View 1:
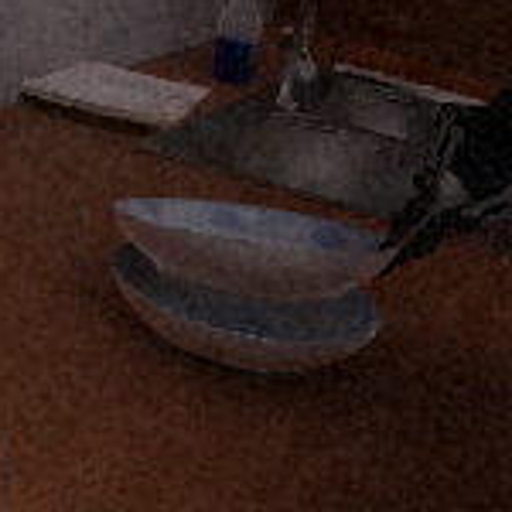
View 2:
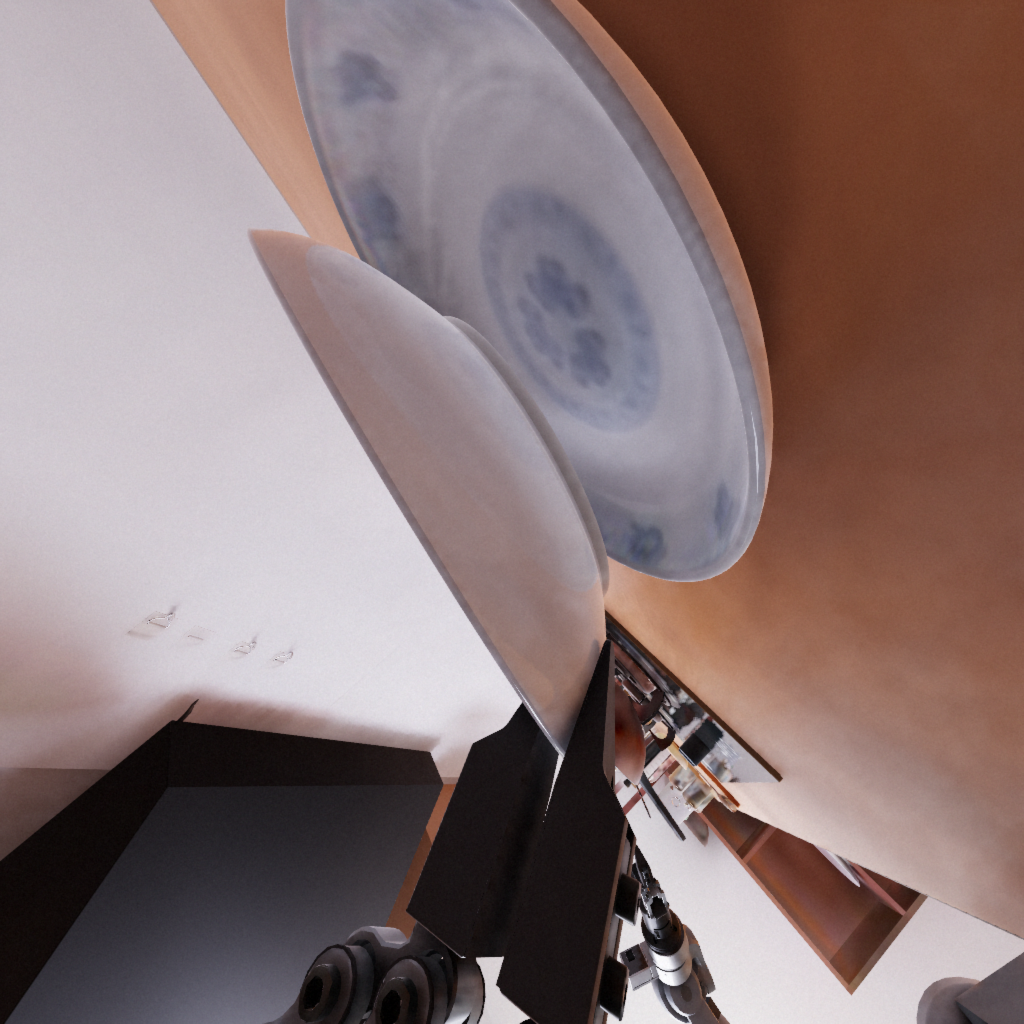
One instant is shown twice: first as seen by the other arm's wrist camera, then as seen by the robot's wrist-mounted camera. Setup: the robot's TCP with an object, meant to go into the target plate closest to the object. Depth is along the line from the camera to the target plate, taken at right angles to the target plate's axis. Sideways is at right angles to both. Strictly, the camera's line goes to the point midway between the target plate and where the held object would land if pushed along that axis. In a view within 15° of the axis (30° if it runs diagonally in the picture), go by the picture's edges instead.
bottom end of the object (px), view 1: [248, 282]
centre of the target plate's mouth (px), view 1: [247, 285]
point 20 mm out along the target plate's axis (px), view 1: [253, 258]
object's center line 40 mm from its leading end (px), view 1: [256, 224]
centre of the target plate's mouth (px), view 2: [498, 385]
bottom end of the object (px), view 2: [514, 470]
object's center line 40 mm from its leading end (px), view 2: [433, 517]
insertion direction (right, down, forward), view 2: [0.75, -0.65, 0.14]
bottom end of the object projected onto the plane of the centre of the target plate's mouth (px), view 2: [536, 451]
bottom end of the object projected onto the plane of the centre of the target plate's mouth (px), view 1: [244, 300]
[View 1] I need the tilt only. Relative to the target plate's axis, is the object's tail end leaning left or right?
left
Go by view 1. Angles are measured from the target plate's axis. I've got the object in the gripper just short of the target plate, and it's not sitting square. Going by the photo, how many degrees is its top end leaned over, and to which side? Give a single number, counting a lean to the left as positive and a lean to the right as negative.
5°
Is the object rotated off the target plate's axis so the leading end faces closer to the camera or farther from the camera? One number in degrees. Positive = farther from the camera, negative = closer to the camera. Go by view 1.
-9
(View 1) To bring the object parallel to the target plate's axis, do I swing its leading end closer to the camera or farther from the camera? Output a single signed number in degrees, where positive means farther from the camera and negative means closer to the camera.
+9
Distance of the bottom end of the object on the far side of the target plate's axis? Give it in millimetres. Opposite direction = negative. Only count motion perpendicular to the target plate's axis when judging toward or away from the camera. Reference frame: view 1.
-33.6
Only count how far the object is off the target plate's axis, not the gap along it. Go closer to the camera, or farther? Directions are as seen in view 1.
Farther.
